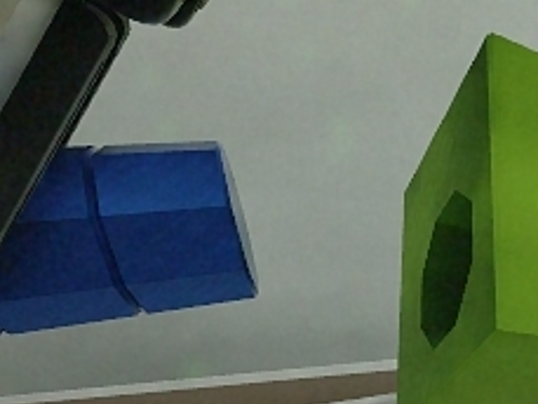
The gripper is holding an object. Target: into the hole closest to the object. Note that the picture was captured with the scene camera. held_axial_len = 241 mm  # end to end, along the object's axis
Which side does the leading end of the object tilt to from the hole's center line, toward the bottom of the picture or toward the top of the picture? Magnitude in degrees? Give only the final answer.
20 degrees up
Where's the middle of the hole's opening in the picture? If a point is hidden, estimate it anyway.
(444, 268)
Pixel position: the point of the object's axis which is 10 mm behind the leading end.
(121, 231)
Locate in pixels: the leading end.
(240, 219)
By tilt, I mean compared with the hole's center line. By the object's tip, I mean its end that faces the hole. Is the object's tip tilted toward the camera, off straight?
Yes.
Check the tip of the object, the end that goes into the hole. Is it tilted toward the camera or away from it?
Toward the camera
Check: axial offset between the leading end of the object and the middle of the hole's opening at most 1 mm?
No
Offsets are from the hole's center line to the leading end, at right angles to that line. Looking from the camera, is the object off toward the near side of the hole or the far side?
Far side
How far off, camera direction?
5 mm too far from the camera.
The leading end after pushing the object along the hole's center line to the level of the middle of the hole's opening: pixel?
(435, 257)
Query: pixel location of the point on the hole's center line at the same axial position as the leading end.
(239, 231)
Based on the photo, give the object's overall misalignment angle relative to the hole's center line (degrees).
20
